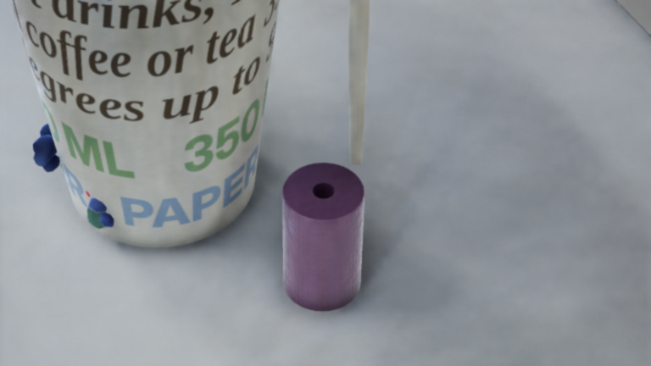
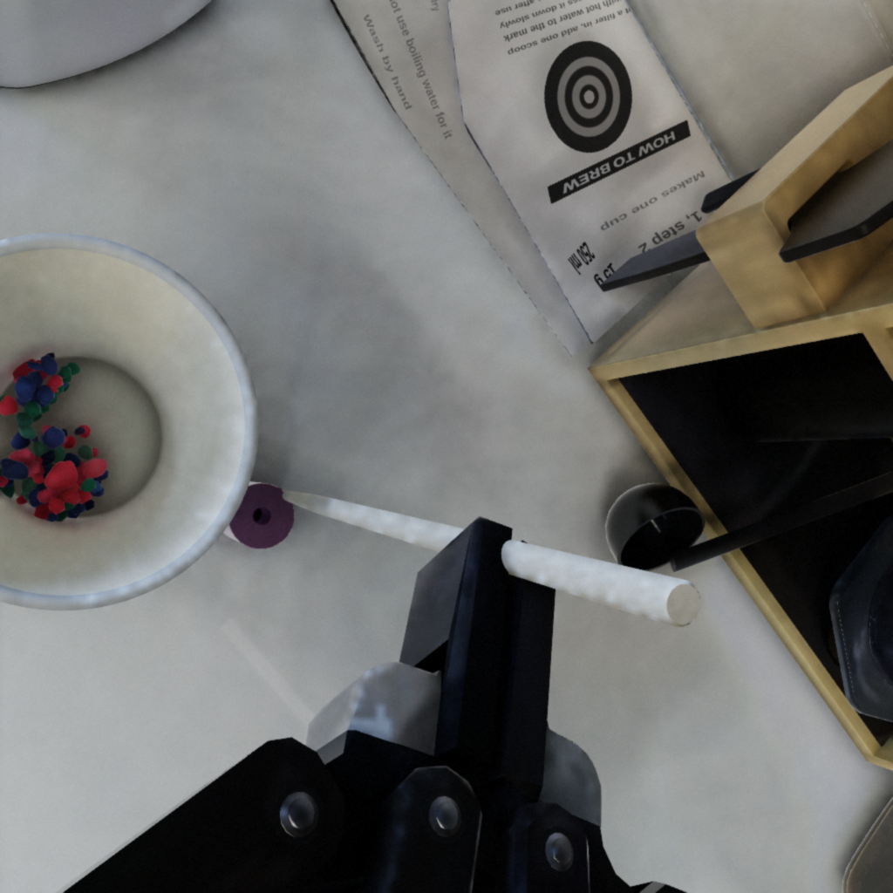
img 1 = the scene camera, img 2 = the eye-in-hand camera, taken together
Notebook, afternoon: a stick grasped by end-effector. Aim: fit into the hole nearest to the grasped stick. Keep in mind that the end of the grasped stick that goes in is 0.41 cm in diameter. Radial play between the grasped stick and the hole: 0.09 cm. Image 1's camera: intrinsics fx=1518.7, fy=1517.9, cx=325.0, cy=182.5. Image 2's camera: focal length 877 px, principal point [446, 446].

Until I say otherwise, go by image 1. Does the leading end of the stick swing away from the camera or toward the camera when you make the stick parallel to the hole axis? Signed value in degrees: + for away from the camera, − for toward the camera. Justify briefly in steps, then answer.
If it were straight, the stick would be seen about 46° from end-on
It's seen about 45° from end-on
Its rear end leans 46 - 45 = 1° toward the camera, so its leading end points away from the camera
So: -1

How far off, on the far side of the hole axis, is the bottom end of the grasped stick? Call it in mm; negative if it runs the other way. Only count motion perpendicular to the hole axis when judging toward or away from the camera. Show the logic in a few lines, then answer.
Leading end at [355, 161], hole at [323, 190]
Gap along the axis ≈ 6.3 mm
Pushed straight in, it lands at [355, 178]
Its miss has a component of 13.4 px away from the camera
Scale that way ≈ 2.56 px/mm
Offset = 13.4 / 2.56 = 5.2 mm
So: 5.2

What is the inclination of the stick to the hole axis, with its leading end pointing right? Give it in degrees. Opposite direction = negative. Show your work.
Leading end at [355, 161]
50 mm back along its center line: [358, 21]
If it were straight, that would be at [361, 18]
The difference has a component of 2.4 px left
At about 3.99 px/mm, that's 2.4 / 3.99 = 0.6 mm
Its rear end leans asin(0.6 / 50) = 1° that way, so its leading end points right
So: 1
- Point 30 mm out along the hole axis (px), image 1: [325, 109]
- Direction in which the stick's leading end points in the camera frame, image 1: [0.00, 0.69, 0.72]
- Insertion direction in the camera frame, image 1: [-0.01, 0.71, 0.71]
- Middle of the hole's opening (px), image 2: [262, 516]
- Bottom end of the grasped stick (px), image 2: [286, 495]
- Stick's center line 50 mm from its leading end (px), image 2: [321, 505]
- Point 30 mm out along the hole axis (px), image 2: [279, 521]
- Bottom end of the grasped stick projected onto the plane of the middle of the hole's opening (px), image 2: [283, 495]

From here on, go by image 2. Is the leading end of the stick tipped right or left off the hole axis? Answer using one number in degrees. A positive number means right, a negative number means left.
0

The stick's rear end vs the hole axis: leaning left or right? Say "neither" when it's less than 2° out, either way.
neither
